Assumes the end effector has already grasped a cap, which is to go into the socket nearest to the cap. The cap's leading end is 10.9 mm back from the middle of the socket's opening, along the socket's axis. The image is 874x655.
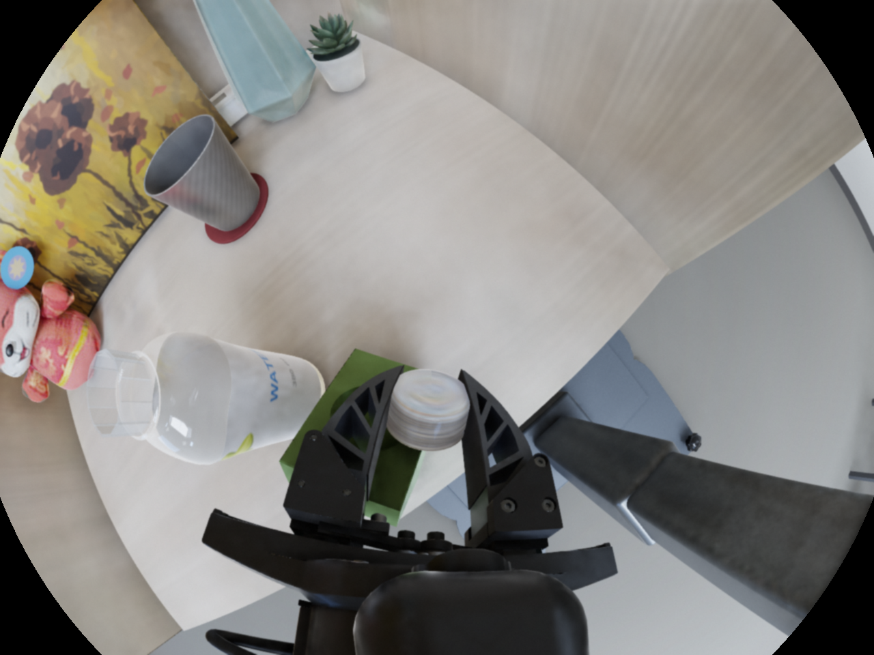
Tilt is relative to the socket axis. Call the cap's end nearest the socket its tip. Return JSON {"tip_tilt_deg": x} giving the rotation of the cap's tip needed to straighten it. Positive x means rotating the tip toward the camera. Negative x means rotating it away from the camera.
{"tip_tilt_deg": -12}
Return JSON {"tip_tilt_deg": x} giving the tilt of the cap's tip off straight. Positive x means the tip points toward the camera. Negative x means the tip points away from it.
{"tip_tilt_deg": 12}
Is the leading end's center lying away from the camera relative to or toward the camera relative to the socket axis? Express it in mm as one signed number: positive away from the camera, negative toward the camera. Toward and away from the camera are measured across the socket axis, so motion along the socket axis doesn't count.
-7
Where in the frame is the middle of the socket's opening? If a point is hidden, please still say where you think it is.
[370, 416]
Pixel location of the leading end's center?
[425, 422]
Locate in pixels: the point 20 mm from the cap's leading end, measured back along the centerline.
[431, 391]
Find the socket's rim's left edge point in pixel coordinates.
[331, 408]
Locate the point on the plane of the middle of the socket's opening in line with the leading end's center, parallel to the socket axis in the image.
[422, 434]
